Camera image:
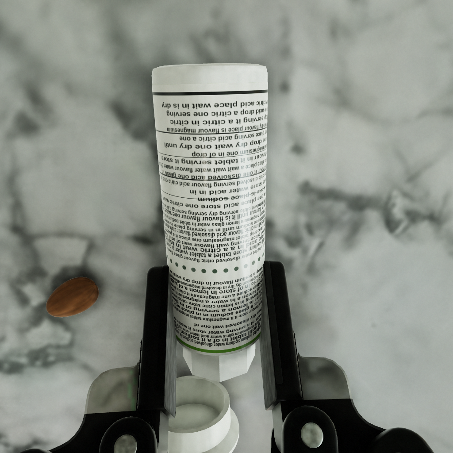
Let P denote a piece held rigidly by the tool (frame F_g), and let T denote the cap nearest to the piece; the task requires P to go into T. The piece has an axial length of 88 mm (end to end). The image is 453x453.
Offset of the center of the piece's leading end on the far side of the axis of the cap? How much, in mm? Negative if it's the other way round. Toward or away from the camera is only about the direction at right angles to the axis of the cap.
-4
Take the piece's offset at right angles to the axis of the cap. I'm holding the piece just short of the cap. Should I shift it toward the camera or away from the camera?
I should shift it away from the camera.
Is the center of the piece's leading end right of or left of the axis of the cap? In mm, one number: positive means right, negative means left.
11
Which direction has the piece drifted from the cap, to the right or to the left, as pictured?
It has drifted to the right.
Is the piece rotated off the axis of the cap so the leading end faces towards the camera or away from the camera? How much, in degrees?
6.6° away
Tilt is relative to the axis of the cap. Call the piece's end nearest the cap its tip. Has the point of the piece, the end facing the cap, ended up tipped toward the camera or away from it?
Away from it
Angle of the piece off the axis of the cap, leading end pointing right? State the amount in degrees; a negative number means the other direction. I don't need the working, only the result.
0.7
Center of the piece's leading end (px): (219, 355)
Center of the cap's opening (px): (189, 401)
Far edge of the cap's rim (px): (189, 378)
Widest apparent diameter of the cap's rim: 72 px
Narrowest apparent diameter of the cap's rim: 50 px
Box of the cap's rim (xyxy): [153, 378, 224, 428]
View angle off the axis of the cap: 50.6°
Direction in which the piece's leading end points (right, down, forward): [0.02, 0.93, 0.36]
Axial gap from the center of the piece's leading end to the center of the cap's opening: 20 mm
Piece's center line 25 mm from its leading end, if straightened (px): (217, 285)
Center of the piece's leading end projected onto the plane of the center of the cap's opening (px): (220, 406)
